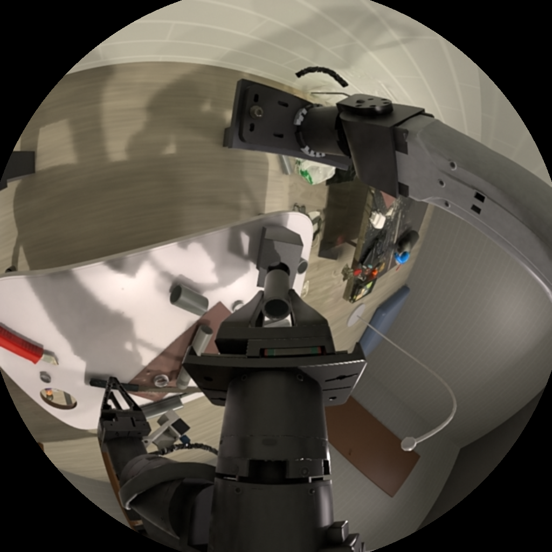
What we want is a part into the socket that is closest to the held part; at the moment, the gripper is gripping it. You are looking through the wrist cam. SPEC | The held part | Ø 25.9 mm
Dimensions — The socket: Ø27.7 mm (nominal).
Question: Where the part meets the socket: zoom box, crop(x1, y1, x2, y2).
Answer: crop(230, 220, 330, 320)
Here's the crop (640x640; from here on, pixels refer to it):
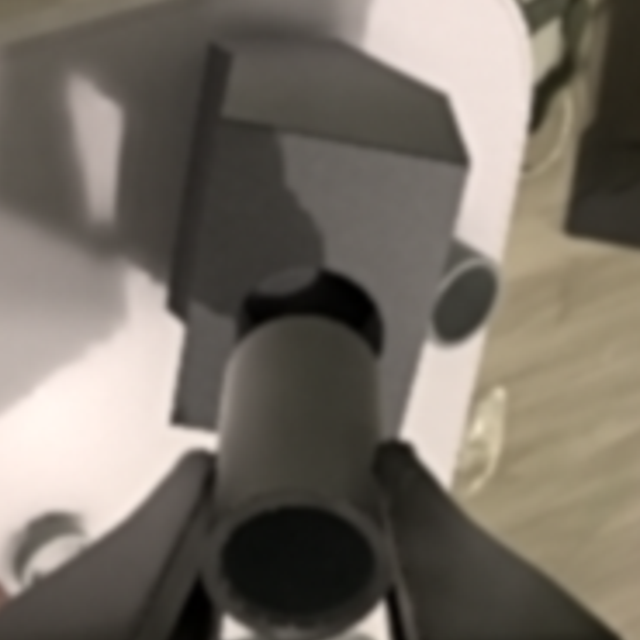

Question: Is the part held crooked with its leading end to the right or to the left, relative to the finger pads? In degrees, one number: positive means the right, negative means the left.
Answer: 0.1

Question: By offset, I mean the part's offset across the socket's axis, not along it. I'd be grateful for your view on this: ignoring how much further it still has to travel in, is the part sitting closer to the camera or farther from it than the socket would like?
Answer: closer

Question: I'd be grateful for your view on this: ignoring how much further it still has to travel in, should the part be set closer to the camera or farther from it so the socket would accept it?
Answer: farther

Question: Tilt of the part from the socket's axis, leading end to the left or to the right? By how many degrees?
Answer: right, 0.7°
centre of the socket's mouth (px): (309, 336)
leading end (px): (303, 384)
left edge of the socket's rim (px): (232, 335)
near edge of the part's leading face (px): (304, 314)
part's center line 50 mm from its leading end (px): (297, 569)
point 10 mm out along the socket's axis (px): (309, 362)
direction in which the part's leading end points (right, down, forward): [0.02, -0.48, 0.88]
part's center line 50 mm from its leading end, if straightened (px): (301, 569)
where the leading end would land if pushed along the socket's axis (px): (304, 324)
